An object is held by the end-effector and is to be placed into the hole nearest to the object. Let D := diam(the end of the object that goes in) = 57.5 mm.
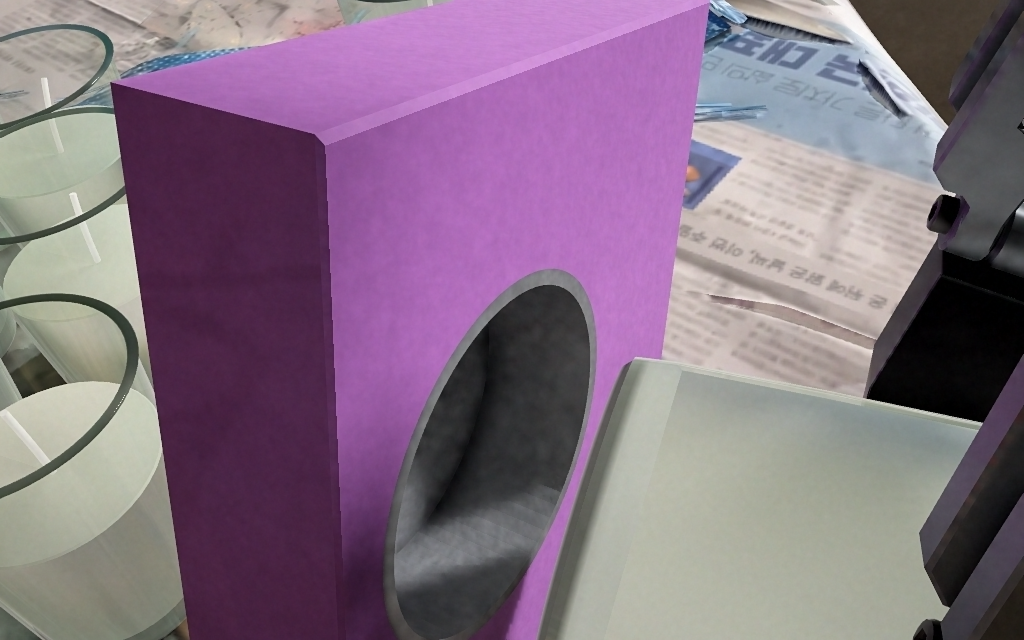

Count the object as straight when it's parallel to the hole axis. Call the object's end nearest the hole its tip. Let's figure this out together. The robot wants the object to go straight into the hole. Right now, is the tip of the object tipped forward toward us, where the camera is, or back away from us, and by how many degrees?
Forward toward us, 15 degrees.
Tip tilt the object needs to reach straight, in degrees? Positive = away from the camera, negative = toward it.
+15°
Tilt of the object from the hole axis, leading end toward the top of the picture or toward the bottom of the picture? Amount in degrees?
4° down
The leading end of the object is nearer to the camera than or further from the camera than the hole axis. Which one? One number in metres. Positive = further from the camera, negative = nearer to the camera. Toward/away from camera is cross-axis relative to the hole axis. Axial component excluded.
+0.0018
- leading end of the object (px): (581, 514)
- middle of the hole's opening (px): (505, 462)
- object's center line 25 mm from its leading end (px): (737, 565)
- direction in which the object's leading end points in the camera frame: [-0.94, -0.27, 0.18]
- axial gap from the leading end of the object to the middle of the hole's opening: 0.0146 m
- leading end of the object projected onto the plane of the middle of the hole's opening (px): (502, 482)
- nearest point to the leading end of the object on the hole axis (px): (585, 494)
